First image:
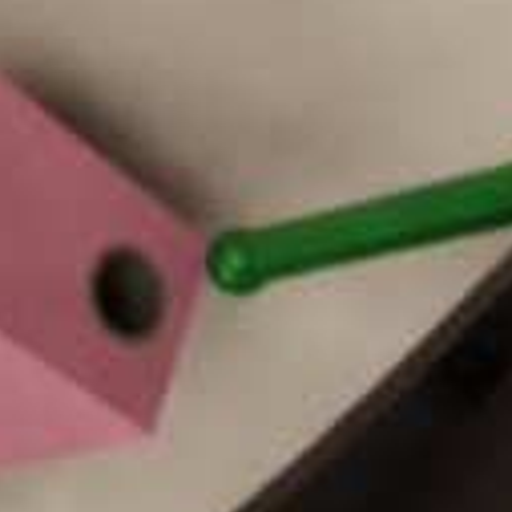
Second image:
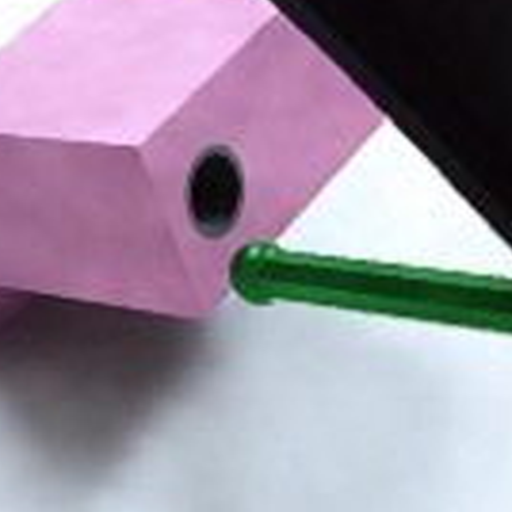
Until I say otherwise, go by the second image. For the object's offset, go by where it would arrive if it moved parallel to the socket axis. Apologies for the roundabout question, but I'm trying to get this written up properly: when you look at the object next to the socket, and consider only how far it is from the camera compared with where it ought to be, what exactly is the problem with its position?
It's too close to the camera
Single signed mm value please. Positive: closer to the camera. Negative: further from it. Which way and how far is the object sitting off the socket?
1
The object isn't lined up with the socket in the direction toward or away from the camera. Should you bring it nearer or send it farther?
Farther
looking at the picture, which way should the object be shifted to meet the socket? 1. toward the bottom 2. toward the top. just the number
2
